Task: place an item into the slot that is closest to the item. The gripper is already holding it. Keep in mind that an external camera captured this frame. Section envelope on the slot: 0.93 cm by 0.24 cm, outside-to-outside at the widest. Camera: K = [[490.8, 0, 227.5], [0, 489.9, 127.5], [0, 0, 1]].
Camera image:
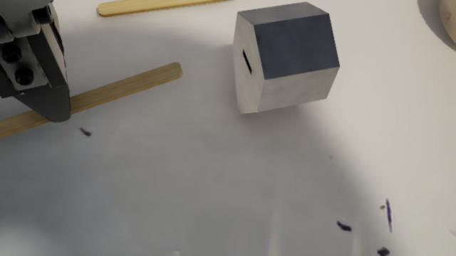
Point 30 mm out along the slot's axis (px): [171, 74]
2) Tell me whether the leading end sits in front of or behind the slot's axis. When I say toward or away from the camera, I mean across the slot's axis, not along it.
Behind
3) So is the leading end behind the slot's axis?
Yes
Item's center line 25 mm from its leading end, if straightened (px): [116, 79]
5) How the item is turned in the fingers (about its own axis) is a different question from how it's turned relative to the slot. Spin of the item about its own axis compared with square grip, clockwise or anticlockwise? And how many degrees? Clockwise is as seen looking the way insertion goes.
15° anticlockwise
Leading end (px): [181, 68]
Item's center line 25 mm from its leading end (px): [119, 89]
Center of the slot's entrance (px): [247, 61]
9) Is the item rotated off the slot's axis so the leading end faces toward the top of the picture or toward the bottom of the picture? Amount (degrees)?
9° up
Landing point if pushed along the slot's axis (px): [243, 58]
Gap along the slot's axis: 25.1 mm
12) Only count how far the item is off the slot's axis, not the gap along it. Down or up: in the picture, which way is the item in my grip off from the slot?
up
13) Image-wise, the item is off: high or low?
High
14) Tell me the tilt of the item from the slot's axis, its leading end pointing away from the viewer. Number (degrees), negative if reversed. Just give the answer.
-11
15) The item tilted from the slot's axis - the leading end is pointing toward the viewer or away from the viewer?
Toward
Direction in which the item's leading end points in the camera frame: [0.95, -0.32, 0.01]
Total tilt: 14°
